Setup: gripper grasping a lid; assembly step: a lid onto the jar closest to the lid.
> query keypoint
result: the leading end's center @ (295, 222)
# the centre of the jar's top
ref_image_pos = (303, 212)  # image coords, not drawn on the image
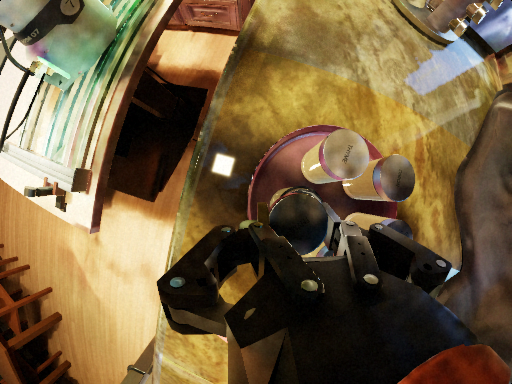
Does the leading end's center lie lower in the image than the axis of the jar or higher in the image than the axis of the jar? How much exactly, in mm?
lower, 6 mm
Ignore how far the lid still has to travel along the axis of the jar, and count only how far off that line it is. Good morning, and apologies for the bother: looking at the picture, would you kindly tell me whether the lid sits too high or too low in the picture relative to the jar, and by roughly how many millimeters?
Too low, by 6 mm
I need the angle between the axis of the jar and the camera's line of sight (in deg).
13°
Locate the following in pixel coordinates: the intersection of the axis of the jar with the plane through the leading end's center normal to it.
(307, 214)
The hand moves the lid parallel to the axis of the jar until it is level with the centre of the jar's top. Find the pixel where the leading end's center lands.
(291, 220)
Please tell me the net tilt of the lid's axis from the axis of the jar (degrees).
1°
